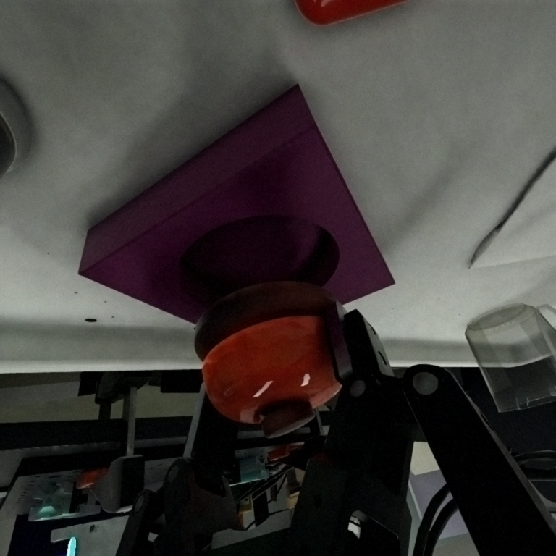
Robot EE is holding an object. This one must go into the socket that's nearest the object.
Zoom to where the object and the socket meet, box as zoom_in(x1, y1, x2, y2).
zoom_in(90, 160, 420, 490)
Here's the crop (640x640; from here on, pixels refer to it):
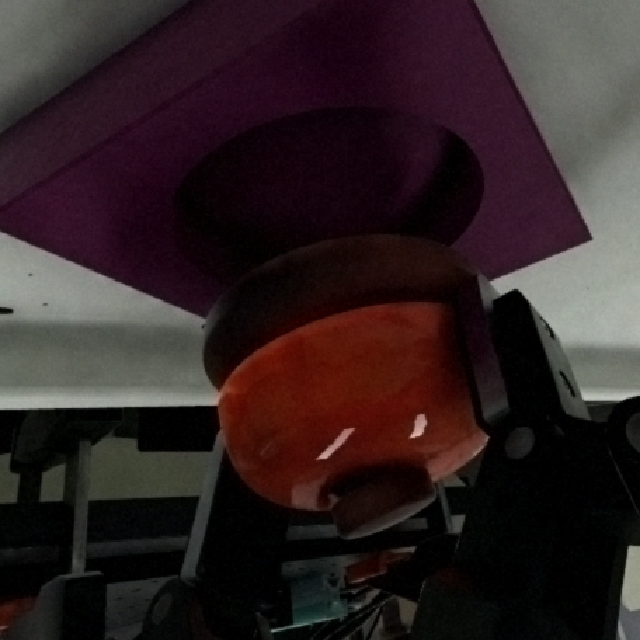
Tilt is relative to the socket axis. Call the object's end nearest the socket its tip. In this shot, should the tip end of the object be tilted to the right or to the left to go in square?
It should be tilted to the right.
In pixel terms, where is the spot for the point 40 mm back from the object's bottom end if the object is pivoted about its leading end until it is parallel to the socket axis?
x=378, y=496
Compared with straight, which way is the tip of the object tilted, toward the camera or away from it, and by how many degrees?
Away from the camera, 7°
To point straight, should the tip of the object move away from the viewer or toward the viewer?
toward
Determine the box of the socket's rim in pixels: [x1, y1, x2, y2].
[169, 107, 482, 296]
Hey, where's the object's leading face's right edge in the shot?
x=486, y=299
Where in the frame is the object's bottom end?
x=349, y=328
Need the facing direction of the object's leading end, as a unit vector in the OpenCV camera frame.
[-0.19, -0.74, 0.65]
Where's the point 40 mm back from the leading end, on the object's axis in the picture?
x=382, y=489
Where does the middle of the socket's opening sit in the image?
x=332, y=221
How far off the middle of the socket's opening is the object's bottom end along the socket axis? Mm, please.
19.2 mm
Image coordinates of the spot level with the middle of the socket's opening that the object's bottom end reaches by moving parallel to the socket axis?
x=338, y=263
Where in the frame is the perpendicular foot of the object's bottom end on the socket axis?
x=344, y=290
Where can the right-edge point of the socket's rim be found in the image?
x=483, y=195
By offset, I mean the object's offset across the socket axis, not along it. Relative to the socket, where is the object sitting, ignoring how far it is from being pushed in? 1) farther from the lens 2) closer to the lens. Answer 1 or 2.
1
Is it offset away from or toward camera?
Away
